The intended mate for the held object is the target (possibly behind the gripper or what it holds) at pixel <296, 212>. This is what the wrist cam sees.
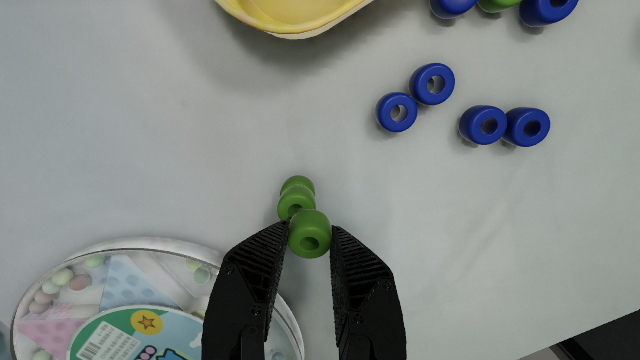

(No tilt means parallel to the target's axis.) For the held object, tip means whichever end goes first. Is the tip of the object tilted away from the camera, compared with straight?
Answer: No

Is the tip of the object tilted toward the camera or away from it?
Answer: toward

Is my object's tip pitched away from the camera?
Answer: No.

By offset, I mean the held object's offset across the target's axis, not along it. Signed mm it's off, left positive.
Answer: -11 mm

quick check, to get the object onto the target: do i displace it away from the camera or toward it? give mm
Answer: toward the camera, 1 mm

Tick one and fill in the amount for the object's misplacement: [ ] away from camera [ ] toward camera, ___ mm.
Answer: Away from camera, 1 mm

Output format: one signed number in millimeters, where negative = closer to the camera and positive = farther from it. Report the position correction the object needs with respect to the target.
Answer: -1
